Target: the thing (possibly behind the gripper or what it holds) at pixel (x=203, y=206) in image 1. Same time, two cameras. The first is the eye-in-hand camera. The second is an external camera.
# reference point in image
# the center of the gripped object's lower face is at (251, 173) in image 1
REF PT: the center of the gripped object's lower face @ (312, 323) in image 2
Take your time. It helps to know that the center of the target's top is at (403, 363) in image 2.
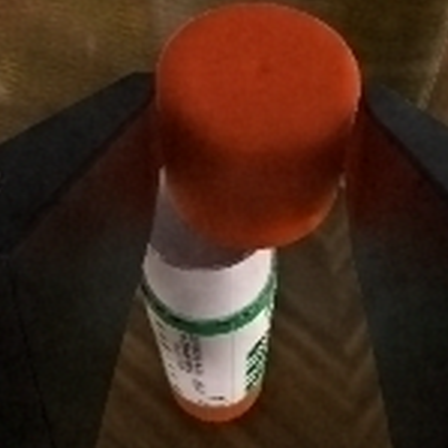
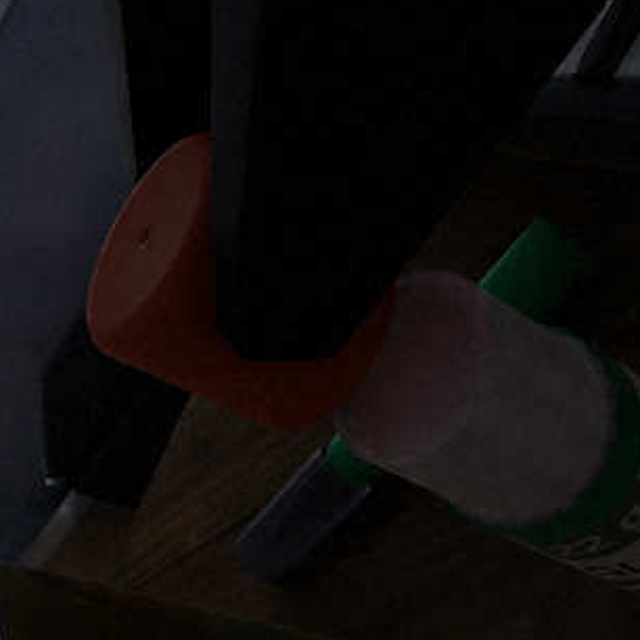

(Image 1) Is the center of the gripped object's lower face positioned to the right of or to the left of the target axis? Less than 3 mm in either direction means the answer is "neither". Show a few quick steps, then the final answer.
Leading end at (251, 173), target at (203, 206)
Gap along the axis ≈ 7.9 mm
Pushed straight on, it lands at (250, 200)
Its miss has a component of 47.2 px to the right
Scale that way ≈ 6.34 px/mm
Offset = 47.2 / 6.34 = 7.4 mm
So: right
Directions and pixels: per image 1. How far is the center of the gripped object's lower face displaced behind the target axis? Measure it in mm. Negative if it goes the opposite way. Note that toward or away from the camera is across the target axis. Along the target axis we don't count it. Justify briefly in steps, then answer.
Image 1: leading end at (251, 173), target at (203, 206)
Image 2: leading end at (312, 323), target at (403, 363)
Let g be the gap along the axis, d the offset away from image 1's camera, and s the offset to the right in image 1
s ≈ 7.4 mm
In image 1 it looks 4.4 mm out along the axis: 0.51 g + 0.86 d - 0.06 s = 4.4
In image 2 it looks 10.9 mm out along the axis: 0.74 g - 0.01 d + 0.67 s = 10.9
Solving: g = 8.0 mm, d = 0.9 mm
So: 0.9
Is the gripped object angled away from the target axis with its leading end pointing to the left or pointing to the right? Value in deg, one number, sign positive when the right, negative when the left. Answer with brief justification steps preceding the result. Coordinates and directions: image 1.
Leading end at (251, 173)
20 mm back along its center line: (257, 84)
If it were straight, that would be at (256, 85)
The difference has a component of 1.4 px to the right
At about 7.98 px/mm, that's 1.4 / 7.98 = 0.2 mm
Its rear end leans asin(0.2 / 20) = 1° that way, so its leading end points to the left
So: -1
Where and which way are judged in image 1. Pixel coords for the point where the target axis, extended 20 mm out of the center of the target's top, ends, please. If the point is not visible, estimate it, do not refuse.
(198, 129)
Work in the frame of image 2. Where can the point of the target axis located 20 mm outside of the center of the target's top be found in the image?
(265, 288)
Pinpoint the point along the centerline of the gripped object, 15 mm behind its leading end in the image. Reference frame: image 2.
(208, 268)
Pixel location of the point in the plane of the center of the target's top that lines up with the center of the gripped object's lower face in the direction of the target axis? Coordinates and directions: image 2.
(360, 349)
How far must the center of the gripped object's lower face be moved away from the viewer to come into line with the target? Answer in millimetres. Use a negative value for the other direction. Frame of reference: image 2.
-7.4
